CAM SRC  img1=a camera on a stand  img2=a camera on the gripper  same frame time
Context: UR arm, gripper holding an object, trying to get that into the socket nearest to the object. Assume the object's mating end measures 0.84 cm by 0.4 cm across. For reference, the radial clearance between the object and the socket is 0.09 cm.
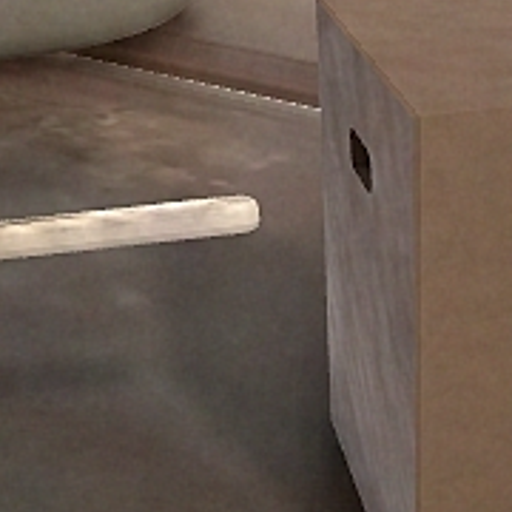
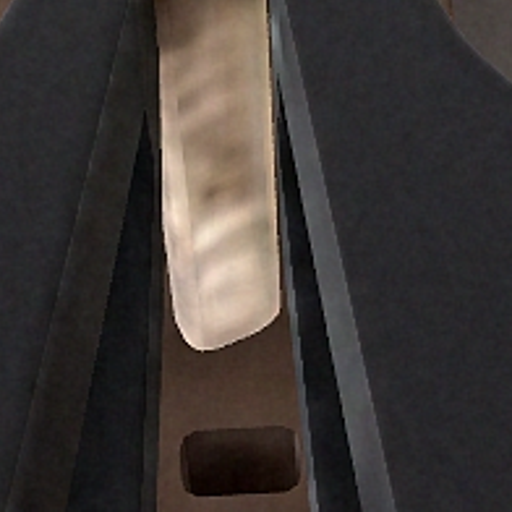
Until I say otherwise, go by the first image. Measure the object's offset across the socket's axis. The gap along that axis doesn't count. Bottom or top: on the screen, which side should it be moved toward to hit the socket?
top

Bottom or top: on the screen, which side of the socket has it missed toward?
bottom

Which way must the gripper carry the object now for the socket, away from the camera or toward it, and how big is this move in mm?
Toward the camera, 2 mm.

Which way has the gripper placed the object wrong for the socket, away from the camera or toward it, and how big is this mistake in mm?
Away from the camera, 2 mm.
